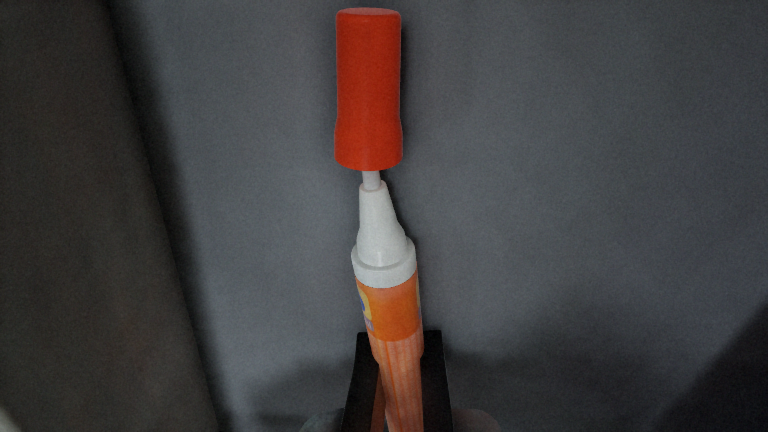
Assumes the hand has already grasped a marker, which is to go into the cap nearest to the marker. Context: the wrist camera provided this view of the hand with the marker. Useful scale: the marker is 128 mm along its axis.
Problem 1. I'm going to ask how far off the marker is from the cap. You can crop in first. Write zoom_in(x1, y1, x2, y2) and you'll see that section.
zoom_in(280, 100, 440, 260)
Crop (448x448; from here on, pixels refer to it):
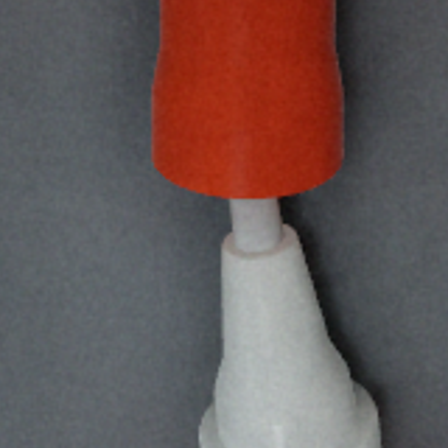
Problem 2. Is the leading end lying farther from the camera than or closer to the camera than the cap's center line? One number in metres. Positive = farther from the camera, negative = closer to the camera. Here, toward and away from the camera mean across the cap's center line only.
-0.0002
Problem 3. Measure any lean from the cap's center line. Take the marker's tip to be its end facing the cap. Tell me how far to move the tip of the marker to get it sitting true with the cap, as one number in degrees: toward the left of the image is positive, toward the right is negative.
-8°
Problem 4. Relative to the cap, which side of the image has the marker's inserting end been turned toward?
Left
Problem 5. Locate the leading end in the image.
[250, 182]
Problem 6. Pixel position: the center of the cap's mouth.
[247, 155]
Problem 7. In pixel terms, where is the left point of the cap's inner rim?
[162, 154]
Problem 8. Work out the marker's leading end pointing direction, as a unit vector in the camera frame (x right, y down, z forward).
[-0.12, -0.83, -0.55]
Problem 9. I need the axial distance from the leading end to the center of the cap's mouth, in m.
0.0022 m
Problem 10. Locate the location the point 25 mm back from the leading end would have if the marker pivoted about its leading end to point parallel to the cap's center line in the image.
[249, 433]
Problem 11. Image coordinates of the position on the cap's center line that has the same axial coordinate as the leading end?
[247, 180]
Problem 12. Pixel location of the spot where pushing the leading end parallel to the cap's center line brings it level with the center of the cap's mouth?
[250, 156]
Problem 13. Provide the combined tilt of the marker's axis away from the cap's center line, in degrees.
8°
